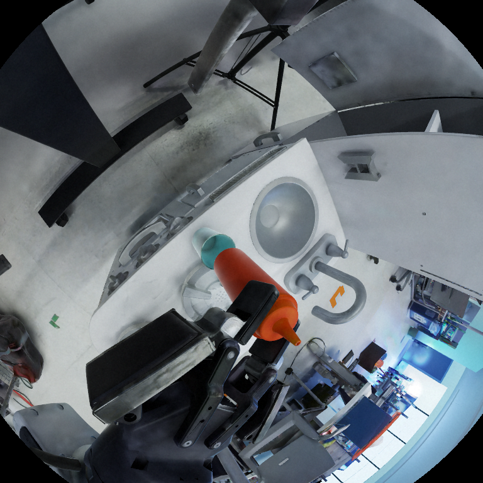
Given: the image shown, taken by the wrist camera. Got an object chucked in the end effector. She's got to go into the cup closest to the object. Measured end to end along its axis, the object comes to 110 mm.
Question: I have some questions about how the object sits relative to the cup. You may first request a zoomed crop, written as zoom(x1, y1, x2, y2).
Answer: zoom(150, 240, 340, 430)
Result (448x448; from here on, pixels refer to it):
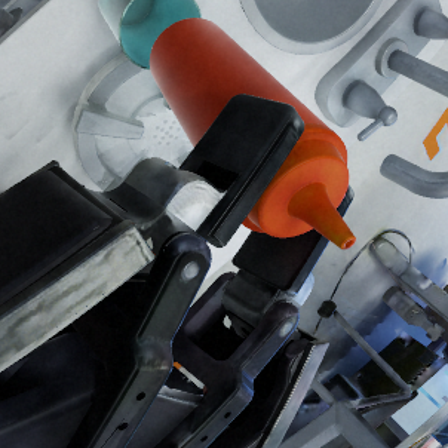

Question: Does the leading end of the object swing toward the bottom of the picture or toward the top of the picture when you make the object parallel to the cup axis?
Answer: down

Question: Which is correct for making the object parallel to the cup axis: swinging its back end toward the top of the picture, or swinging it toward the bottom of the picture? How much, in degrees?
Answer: 3.1 degrees up

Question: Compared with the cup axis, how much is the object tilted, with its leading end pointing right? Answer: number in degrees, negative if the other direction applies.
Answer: 4.3

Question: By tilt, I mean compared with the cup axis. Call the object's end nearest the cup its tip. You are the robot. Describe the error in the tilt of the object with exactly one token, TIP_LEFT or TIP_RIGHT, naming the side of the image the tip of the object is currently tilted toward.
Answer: TIP_RIGHT

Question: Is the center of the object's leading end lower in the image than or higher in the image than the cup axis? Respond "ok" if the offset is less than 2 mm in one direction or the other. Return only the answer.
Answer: higher

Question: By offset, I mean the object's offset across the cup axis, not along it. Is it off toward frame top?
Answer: Yes
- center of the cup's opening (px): (161, 29)
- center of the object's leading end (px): (189, 56)
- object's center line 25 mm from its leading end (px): (212, 84)
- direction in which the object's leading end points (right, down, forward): [-0.37, -0.31, 0.88]
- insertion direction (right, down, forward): [-0.44, -0.25, 0.86]
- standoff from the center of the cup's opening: 60.6 mm
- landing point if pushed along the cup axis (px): (143, 15)
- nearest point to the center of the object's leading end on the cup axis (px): (211, 72)
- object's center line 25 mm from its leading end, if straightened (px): (216, 80)
